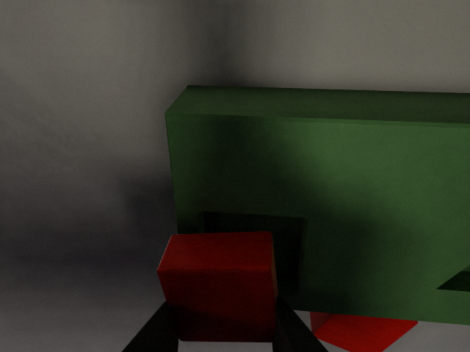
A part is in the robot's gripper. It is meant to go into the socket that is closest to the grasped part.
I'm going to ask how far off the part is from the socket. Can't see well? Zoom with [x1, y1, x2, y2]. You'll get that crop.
[90, 112, 330, 352]
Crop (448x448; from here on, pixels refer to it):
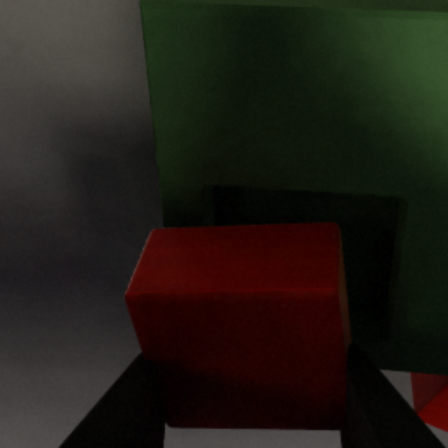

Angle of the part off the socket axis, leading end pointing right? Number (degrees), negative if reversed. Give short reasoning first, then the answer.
Leading end at (256, 293)
10 mm back along its center line: (248, 339)
If it were straight, that would be at (248, 339)
The difference has a component of 0.0 px left
At about 6.22 px/mm, that's 0.0 / 6.22 = 0.0 mm
Its back end leans asin(0.0 / 10) = 0° that way
Answer: 0

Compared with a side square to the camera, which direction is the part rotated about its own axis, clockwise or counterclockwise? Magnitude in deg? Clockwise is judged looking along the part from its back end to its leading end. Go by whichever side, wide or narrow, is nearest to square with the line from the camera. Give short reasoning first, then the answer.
Across its leading end, its midline runs from (169, 295) to (347, 291)
Square to the camera, that would run from (167, 278) to (345, 309)
So it's rolled about 15° counterclockwise
Answer: counterclockwise, 15 degrees

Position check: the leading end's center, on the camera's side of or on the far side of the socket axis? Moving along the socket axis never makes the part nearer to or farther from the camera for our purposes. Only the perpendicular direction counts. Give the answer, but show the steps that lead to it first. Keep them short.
Leading end at (256, 293), socket at (300, 268)
Gap along the axis ≈ 4.1 mm
Pushed straight in, it lands at (258, 277)
Its miss has a component of 14.1 px away from the camera
Scale that way ≈ 4.14 px/mm
Offset = 14.1 / 4.14 = 3.4 mm
Answer: far side

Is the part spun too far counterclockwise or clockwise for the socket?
Counterclockwise

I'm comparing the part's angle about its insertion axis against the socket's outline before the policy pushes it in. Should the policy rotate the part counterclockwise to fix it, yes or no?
No.
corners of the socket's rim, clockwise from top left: (200, 184), (409, 197), (389, 343), (209, 328)
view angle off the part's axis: 46 degrees
